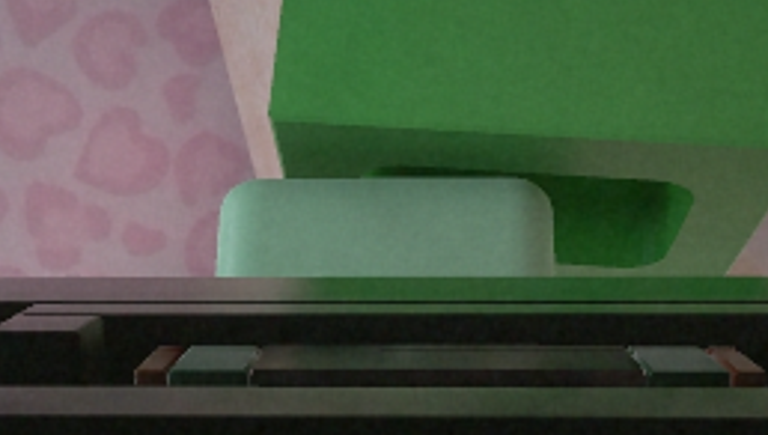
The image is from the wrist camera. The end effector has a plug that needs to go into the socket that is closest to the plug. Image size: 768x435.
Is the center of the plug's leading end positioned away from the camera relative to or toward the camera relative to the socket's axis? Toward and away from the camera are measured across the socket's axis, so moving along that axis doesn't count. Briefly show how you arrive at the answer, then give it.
Leading end at (385, 224), socket at (519, 220)
Gap along the axis ≈ 3.8 mm
Pushed straight in, it lands at (388, 198)
Its miss has a component of 13.8 px toward the camera
Scale that way ≈ 3.27 px/mm
Offset = 13.8 / 3.27 = 4.2 mm
Answer: Toward
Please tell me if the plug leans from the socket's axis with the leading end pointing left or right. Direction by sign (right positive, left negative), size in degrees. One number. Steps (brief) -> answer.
Leading end at (385, 224)
10 mm back along its center line: (384, 293)
If it were straight, that would be at (378, 296)
The difference has a component of 6.2 px right
At about 7.73 px/mm, that's 6.2 / 7.73 = 0.8 mm
Its tail end leans asin(0.8 / 10) = 5° that way, so its leading end points left
Answer: -5
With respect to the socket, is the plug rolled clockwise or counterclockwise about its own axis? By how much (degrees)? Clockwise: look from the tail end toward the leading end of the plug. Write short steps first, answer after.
Across its leading end, its midline runs from (234, 225) to (538, 224)
Matched to the socket, that would run from (234, 226) to (539, 223)
So it's rolled about 1° clockwise
Answer: 1° clockwise
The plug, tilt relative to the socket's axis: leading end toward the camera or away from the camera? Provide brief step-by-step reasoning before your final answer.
If it were straight, the plug would be seen about 66° from end-on
It's seen about 59° from end-on
Its tail end leans 66 - 59 = 7° toward the camera, so its leading end points away from the camera
Answer: Away
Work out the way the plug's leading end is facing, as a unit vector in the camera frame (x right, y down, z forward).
[0.03, -0.94, 0.33]
